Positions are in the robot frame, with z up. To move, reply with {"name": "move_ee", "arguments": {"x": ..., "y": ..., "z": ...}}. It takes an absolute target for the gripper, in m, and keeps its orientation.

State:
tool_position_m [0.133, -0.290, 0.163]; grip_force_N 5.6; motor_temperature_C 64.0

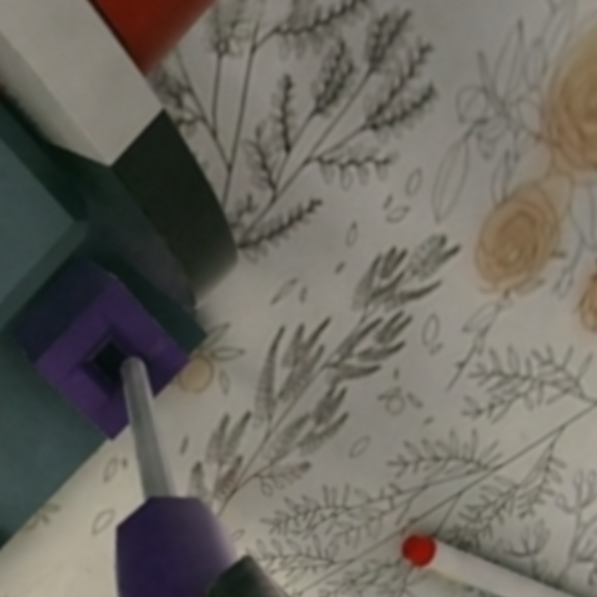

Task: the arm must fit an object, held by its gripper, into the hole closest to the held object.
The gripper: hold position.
{"name": "move_ee", "arguments": {"x": 0.133, "y": -0.290, "z": 0.163}}
